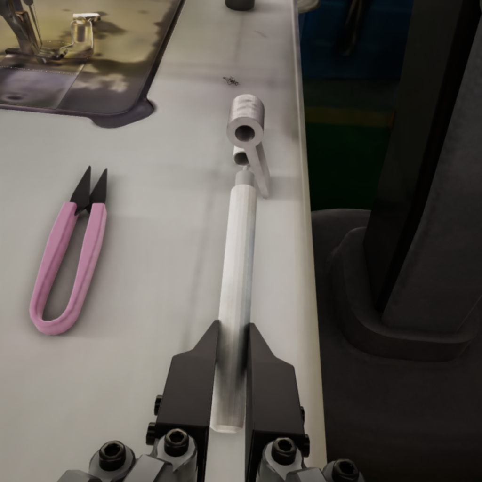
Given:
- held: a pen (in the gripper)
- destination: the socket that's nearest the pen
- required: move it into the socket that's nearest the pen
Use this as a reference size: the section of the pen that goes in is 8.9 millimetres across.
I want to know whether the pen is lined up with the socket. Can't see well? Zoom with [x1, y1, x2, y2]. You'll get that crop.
[200, 80, 350, 230]
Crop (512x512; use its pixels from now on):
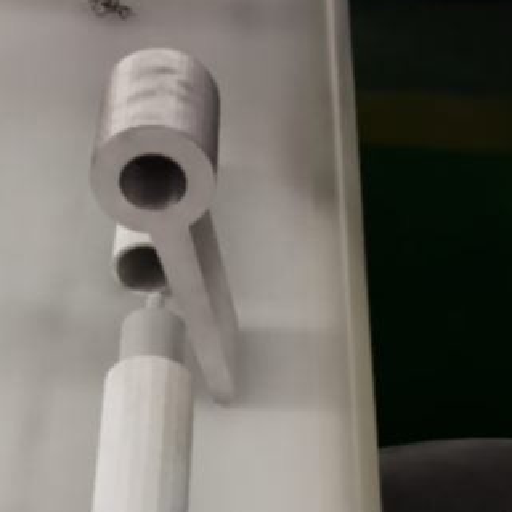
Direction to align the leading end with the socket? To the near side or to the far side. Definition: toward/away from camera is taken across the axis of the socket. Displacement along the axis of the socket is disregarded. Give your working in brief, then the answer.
Leading end at (156, 295), socket at (152, 183)
Gap along the axis ≈ 23.6 mm
Pushed straight in, it lands at (165, 195)
Its miss has a component of 11.4 px to the far side
Scale that way ≈ 5.58 px/mm
Offset = 11.4 / 5.58 = 2.0 mm
Final answer: Near side
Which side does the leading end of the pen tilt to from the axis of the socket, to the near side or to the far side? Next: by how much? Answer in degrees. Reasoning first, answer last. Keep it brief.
Leading end at (156, 295)
30 mm back along its center line: (143, 469)
If it were straight, that would be at (143, 447)
The difference has a component of 24.5 px to the far side
At about 5.43 px/mm, that's 24.5 / 5.43 = 4.5 mm
Its tail end leans asin(4.5 / 30) = 9° that way, so its leading end points to the near side
Final answer: Near side, 9°
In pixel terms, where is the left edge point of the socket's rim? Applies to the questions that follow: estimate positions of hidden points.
(118, 179)
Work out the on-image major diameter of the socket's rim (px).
68 px
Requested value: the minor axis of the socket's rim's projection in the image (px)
57 px
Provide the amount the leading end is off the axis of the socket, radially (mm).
2.9 mm
